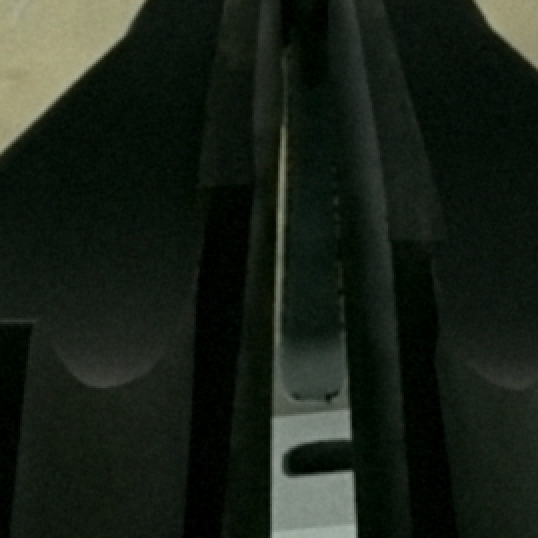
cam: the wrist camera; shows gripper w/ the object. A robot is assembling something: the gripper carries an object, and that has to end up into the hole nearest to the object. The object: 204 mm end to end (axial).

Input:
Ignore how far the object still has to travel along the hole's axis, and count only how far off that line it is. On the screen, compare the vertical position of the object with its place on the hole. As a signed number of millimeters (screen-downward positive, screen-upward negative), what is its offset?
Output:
-3 mm
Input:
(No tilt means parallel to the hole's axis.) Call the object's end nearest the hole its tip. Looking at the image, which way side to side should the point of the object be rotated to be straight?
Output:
Right
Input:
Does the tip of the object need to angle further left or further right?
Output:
Further right
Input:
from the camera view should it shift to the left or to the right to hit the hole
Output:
to the left
